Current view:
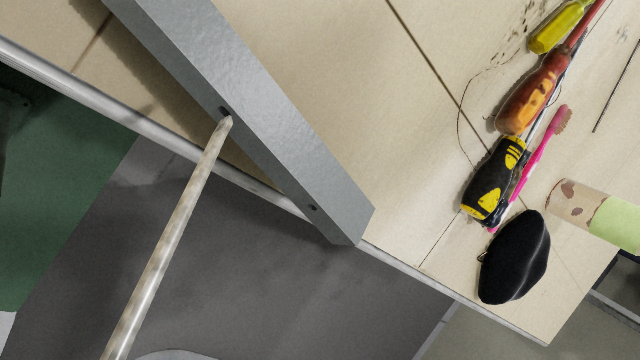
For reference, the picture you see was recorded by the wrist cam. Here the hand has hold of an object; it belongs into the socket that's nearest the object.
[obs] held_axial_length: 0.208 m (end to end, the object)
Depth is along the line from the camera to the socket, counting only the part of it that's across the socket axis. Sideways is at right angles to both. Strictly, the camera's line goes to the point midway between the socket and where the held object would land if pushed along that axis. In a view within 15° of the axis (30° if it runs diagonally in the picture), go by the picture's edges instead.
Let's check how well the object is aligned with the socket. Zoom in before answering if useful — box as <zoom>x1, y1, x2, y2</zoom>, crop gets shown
<zoom>200, 80, 300, 180</zoom>
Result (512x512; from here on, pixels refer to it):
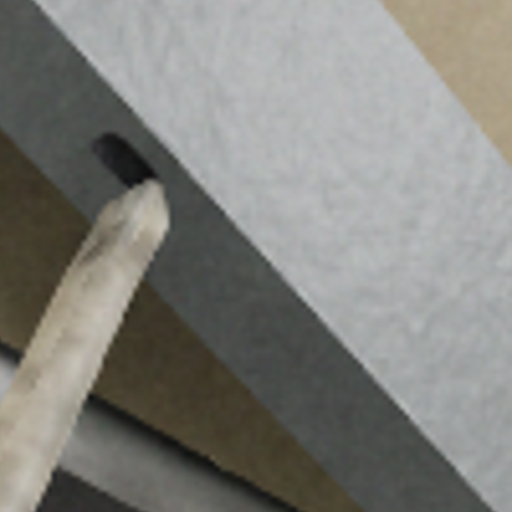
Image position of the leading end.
[153, 184]
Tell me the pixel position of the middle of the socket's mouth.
[124, 162]
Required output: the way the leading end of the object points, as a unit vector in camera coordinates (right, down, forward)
[0.11, -0.70, 0.71]
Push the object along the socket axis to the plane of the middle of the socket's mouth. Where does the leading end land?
[183, 149]
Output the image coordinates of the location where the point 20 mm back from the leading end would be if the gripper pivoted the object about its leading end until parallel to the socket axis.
[17, 344]
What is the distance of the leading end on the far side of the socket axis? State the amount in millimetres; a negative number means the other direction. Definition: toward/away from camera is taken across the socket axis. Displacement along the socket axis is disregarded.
-8.7
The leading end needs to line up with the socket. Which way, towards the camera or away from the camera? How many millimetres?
Away, 8.7 mm
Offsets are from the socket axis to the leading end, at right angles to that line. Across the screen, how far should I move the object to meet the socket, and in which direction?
3.1 mm to the left
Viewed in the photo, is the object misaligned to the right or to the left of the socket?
Right
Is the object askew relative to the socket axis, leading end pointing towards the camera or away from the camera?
Away
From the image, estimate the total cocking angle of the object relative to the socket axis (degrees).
24 degrees
